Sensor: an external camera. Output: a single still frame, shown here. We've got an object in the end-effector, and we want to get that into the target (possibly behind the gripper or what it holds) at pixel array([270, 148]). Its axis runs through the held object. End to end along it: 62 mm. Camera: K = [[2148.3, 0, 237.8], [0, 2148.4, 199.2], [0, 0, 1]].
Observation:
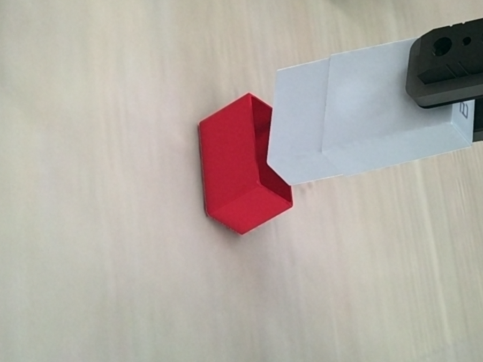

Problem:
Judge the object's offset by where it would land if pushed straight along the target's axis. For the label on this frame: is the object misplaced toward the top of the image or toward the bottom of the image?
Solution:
Top
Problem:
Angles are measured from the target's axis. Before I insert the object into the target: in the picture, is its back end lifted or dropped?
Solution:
Dropped
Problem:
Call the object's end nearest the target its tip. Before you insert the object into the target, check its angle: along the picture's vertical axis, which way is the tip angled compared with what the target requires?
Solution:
Up
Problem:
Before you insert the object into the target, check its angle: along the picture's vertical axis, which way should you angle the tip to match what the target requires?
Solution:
Down
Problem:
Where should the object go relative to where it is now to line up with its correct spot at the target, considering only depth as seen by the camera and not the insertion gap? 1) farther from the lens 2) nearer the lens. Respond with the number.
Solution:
1
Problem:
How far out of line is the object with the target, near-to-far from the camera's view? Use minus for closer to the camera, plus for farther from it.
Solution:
-3.6 mm
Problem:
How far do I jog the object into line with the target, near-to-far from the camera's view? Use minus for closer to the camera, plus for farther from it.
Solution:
+3.6 mm
